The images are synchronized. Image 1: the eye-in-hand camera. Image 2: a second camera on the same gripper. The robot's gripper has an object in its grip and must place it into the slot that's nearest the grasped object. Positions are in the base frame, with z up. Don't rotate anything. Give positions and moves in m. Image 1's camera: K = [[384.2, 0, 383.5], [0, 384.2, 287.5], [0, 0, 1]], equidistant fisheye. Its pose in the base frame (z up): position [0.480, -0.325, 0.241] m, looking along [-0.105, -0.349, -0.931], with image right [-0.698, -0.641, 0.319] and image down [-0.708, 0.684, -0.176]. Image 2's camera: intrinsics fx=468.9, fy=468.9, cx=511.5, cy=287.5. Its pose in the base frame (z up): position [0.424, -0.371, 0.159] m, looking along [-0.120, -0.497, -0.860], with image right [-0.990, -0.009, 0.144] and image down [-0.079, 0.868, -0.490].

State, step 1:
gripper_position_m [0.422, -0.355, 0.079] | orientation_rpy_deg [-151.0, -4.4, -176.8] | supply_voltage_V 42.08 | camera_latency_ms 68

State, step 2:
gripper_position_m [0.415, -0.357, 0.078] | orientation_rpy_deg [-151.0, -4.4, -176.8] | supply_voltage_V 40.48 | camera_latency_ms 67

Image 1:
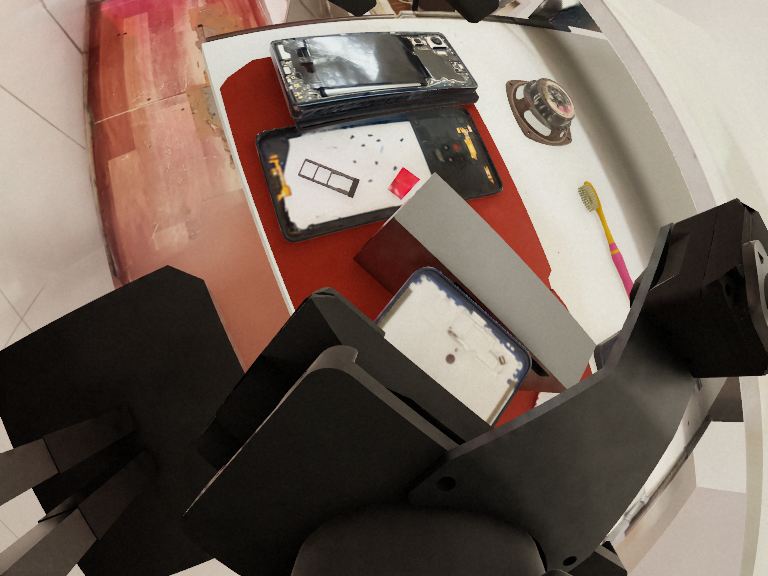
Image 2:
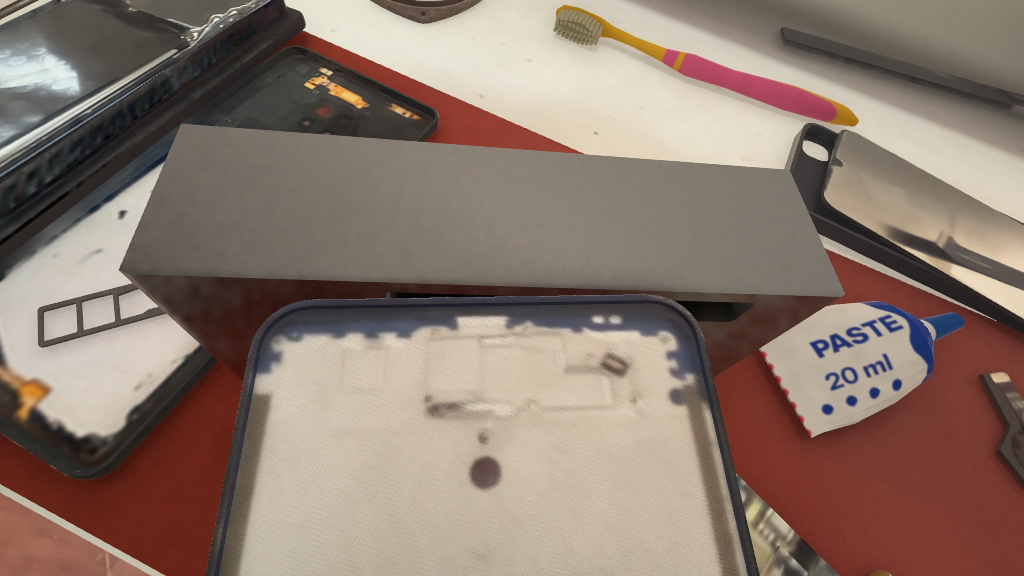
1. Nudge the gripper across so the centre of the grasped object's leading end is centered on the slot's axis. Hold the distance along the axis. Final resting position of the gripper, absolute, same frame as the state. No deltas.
[0.394, -0.358, 0.068]
